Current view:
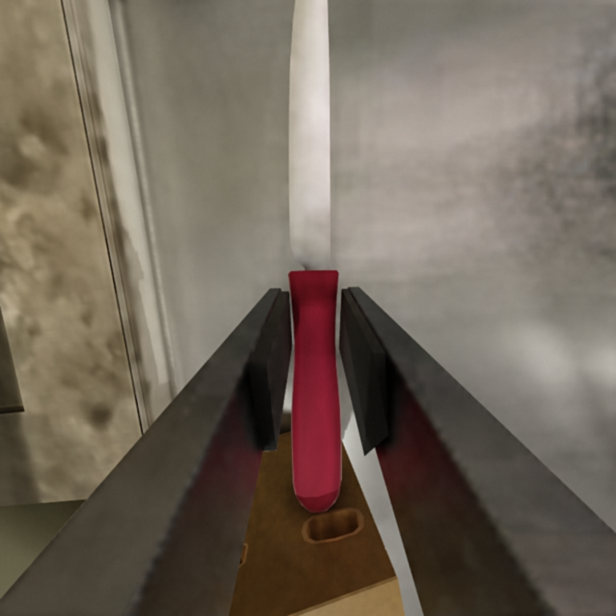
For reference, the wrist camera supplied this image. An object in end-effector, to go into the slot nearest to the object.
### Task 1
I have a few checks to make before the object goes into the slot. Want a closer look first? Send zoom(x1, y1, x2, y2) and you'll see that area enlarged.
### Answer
zoom(160, 326, 450, 616)
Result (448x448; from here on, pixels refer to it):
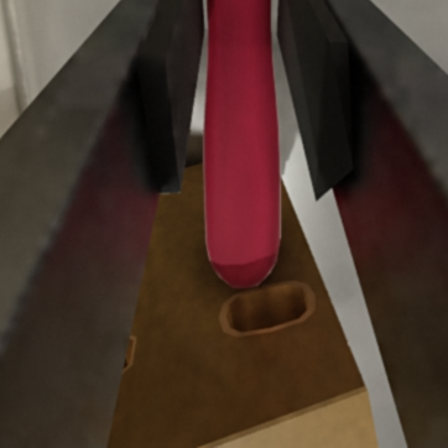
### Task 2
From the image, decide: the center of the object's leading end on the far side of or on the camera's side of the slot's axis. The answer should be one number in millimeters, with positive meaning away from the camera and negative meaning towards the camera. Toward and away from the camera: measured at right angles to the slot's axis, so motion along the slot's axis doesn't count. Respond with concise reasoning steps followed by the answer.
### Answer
Leading end at x=244, y=279, slot at x=267, y=307
Gap along the axis ≈ 4.0 mm
Pushed straight in, it lands at x=246, y=293
Its miss has a component of 20.2 px away from the camera
Scale that way ≈ 4.05 px/mm
Offset = 20.2 / 4.05 = 5.0 mm
=> 5.0
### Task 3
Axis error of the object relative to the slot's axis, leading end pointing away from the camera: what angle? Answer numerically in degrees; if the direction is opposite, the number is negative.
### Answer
6
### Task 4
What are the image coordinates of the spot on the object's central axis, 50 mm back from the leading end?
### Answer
x=242, y=115
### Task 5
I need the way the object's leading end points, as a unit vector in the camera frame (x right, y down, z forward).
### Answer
[0.02, 0.99, 0.15]
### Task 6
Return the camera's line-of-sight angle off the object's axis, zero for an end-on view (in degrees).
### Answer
37 deg
